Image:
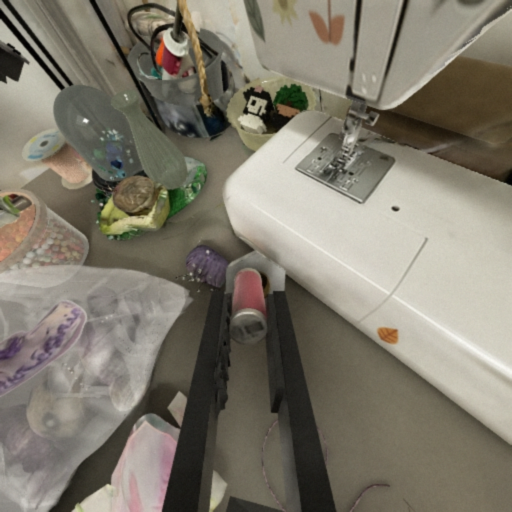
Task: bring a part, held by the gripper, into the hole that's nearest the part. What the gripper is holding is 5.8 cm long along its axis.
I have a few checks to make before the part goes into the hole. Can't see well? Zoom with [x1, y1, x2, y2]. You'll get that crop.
[180, 240, 290, 350]
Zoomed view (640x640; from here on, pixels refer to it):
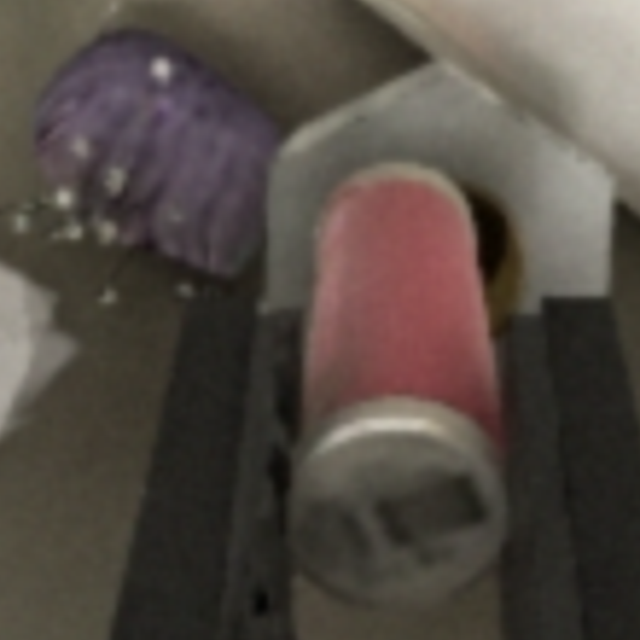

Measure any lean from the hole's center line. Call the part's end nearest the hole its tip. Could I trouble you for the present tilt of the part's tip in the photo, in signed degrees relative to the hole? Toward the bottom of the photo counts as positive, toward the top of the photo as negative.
-14.6°

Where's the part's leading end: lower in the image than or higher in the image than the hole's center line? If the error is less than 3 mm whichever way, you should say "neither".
Higher

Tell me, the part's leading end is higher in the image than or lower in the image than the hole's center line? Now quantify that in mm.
5 mm higher

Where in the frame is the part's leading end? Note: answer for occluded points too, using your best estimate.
[394, 234]

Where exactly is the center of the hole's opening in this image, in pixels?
[438, 270]

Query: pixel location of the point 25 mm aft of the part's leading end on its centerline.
[395, 332]

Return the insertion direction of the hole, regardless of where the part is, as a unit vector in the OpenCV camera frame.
[-0.03, -0.08, 1.00]

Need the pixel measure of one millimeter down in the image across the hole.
7.3

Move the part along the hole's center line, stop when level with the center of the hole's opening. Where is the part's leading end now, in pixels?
[395, 230]
